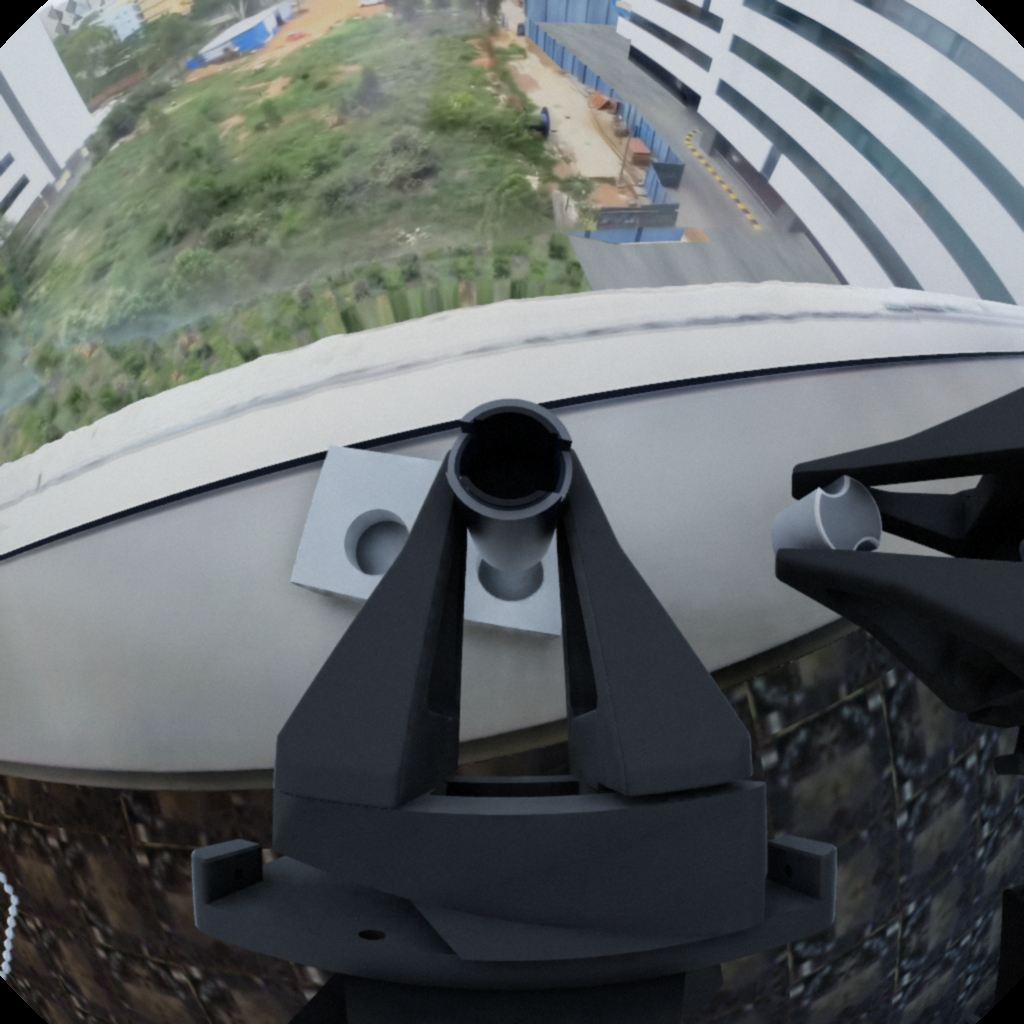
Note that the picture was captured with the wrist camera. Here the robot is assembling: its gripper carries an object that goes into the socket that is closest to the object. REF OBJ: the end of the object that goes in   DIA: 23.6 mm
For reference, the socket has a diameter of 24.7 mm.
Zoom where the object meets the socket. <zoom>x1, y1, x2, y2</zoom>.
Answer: <zoom>370, 390, 620, 640</zoom>
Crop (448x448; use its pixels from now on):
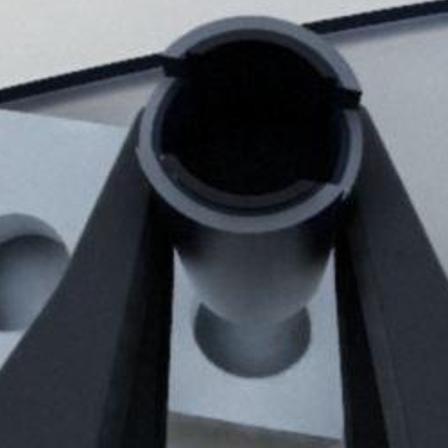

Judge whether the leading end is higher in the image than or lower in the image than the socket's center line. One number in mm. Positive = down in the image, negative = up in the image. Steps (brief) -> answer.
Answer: Leading end at (255, 257), socket at (253, 315)
Gap along the axis ≈ 24.5 mm
Pushed straight in, it lands at (253, 290)
Its miss has a component of 25.4 px up in the image
Scale that way ≈ 5.01 px/mm
Offset = 25.4 / 5.01 = 5.1 mm
Answer: -5.1

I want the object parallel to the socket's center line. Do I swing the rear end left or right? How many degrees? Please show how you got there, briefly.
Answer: Leading end at (255, 257)
50 mm back along its center line: (251, 154)
If it were straight, that would be at (262, 139)
The difference has a component of 11.4 px left
At about 8.95 px/mm, that's 11.4 / 8.95 = 1.3 mm
Its rear end leans asin(1.3 / 50) = 1° that way, so its leading end points right
Answer: 1° right

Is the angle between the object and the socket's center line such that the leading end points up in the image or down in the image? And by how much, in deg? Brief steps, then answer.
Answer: Leading end at (255, 257)
50 mm back along its center line: (251, 154)
If it were straight, that would be at (262, 139)
The difference has a component of 15.4 px down in the image
At about 8.24 px/mm, that's 15.4 / 8.24 = 1.9 mm
Its rear end leans asin(1.9 / 50) = 2° that way, so its leading end points up in the image
Answer: 2° up
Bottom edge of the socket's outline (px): (253, 378)
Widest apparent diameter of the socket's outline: 127 px
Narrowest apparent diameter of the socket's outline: 124 px
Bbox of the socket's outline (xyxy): [190, 254, 316, 378]
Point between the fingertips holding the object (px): (252, 128)
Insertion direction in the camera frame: [-0.02, 0.31, 0.95]
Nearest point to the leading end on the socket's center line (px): (255, 286)
